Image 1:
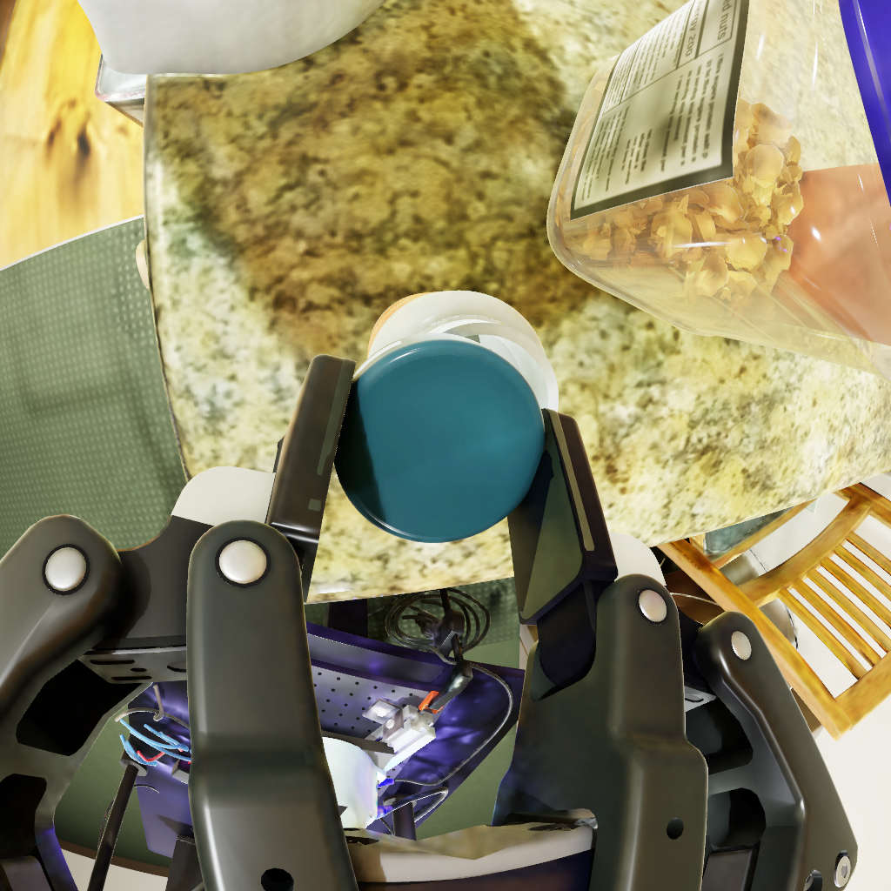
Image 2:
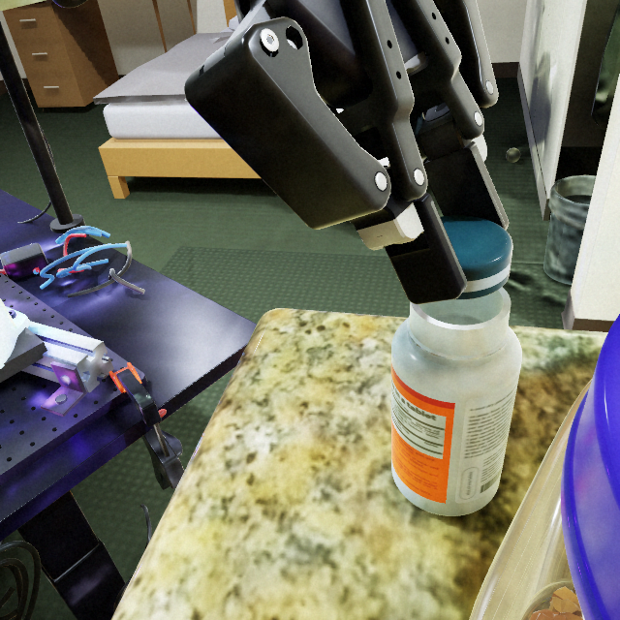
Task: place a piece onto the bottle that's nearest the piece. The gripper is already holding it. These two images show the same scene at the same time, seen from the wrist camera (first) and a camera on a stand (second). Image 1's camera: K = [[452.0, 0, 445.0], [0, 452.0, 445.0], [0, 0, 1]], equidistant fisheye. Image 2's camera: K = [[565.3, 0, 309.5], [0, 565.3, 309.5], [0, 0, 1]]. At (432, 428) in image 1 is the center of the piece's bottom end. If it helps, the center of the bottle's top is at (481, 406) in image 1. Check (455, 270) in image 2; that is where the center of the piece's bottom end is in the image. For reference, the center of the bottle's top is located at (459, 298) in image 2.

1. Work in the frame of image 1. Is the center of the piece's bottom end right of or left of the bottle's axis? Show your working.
Leading end at (432, 428), bottle at (481, 406)
Gap along the axis ≈ 5.1 mm
Pushed straight on, it lands at (429, 421)
Its miss has a component of 51.3 px left
Scale that way ≈ 4.6 px/mm
Offset = 51.3 / 4.6 = 11.2 mm
=> Left
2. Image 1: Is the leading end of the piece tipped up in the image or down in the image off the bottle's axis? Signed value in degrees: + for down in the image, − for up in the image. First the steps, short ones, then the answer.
Leading end at (432, 428)
10 mm back along its center line: (440, 444)
If it were straight, that would be at (440, 443)
The difference has a component of 0.7 px down in the image
At about 5.2 px/mm, that's 0.7 / 5.2 = 0.1 mm
Its back end leans asin(0.1 / 10) = 1° that way, so its leading end points up in the image
=> -1
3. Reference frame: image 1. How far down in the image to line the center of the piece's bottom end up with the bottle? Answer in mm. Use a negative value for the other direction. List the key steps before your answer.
Leading end at (432, 428), bottle at (481, 406)
Gap along the axis ≈ 5.1 mm
Pushed straight on, it lands at (429, 421)
Its miss has a component of 12.9 px down in the image
Scale that way ≈ 4.51 px/mm
Offset = 12.9 / 4.51 = 2.9 mm
=> -2.9
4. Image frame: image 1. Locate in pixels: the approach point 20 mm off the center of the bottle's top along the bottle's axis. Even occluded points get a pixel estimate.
(507, 434)
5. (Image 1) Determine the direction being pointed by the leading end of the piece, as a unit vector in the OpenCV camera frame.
[-0.16, -0.33, 0.93]
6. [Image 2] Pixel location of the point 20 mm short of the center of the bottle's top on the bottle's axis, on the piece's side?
(463, 252)
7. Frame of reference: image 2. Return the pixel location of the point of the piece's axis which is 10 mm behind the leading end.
(457, 247)
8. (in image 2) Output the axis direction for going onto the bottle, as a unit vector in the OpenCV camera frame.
[0.09, 0.80, 0.60]
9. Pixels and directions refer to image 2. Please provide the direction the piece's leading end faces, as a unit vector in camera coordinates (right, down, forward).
[0.10, 0.80, 0.60]
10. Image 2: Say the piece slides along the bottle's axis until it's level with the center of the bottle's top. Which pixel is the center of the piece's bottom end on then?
(455, 281)
